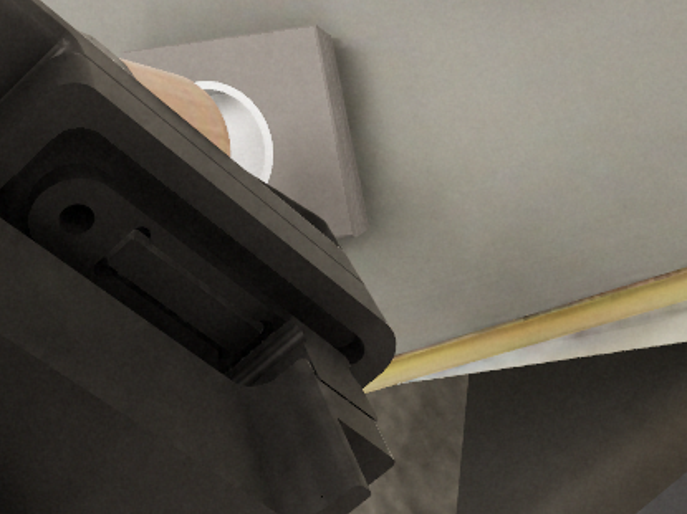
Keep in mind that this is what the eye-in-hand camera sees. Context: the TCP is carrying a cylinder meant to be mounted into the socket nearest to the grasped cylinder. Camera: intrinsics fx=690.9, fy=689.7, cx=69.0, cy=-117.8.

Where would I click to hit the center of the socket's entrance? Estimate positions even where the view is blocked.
(208, 147)
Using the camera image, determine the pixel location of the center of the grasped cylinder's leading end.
(160, 147)
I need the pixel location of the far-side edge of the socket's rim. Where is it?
(155, 146)
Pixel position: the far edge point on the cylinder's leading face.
(95, 145)
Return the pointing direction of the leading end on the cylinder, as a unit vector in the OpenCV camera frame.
[0.50, 0.33, 0.80]
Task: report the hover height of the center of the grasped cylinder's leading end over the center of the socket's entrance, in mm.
85.8 mm
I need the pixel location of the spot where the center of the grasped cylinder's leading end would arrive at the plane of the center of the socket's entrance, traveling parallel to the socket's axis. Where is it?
(242, 149)
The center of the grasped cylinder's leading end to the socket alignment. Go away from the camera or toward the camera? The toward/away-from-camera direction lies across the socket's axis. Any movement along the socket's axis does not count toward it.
Away
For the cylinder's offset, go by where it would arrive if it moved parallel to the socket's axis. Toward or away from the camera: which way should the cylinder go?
Away from the camera
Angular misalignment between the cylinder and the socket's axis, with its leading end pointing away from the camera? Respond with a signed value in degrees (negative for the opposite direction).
-1
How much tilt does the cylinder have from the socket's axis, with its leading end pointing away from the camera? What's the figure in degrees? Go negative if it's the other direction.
-1
